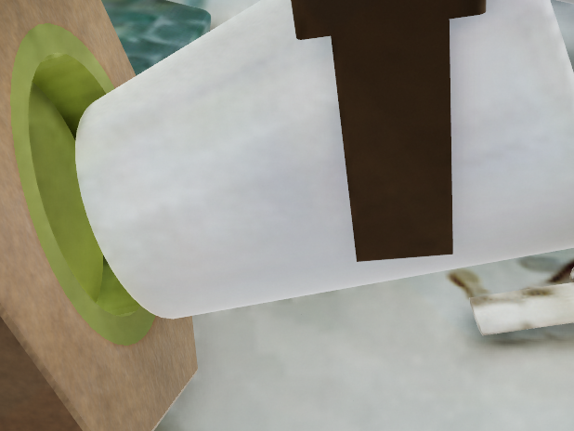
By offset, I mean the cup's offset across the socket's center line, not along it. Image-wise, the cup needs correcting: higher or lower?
Higher

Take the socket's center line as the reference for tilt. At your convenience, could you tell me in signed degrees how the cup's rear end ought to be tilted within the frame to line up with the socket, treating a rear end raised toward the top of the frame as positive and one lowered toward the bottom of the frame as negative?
-6°

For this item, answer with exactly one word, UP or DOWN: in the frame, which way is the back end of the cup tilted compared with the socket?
UP

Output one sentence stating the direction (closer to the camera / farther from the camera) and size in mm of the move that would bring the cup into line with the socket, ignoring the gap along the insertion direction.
Move it 3.0 mm closer to the camera.

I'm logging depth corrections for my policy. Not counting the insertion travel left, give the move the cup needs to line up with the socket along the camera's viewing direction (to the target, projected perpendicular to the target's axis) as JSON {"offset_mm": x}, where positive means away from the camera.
{"offset_mm": -3.0}

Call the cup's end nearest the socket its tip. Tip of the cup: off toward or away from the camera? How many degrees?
Away, 5°

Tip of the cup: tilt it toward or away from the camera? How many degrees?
Toward, 5°
